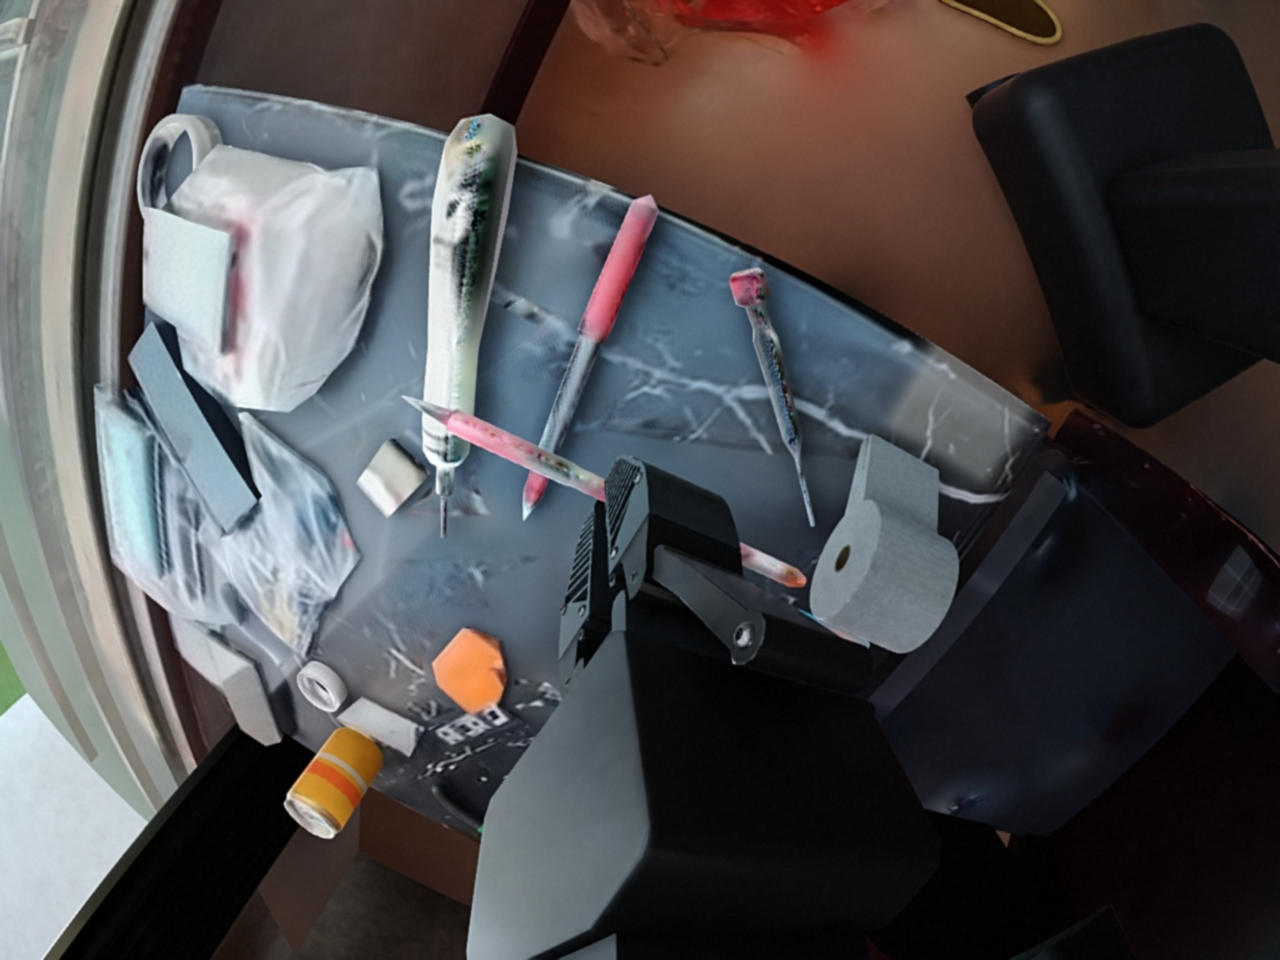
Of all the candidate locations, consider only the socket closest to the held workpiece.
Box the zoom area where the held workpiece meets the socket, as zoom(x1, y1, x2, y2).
zoom(720, 500, 870, 650)
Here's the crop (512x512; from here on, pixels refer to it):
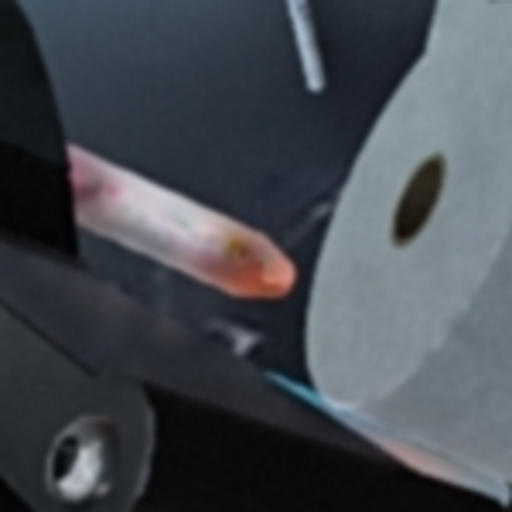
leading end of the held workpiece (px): (284, 280)
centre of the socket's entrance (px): (418, 199)
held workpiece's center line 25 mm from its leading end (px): (100, 198)
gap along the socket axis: 13.5 mm
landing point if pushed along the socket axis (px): (383, 325)
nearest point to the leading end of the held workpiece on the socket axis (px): (322, 154)

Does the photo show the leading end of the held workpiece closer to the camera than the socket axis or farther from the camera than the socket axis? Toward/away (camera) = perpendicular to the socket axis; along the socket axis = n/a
closer

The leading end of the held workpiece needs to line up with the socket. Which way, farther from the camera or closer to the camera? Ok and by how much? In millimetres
farther, 6.7 mm

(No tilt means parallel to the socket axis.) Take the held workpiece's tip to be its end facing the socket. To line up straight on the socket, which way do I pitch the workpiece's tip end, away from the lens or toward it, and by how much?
Toward the lens, 9.9°

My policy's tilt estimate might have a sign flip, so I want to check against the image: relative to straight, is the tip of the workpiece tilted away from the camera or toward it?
The tip is tilted away from the camera.
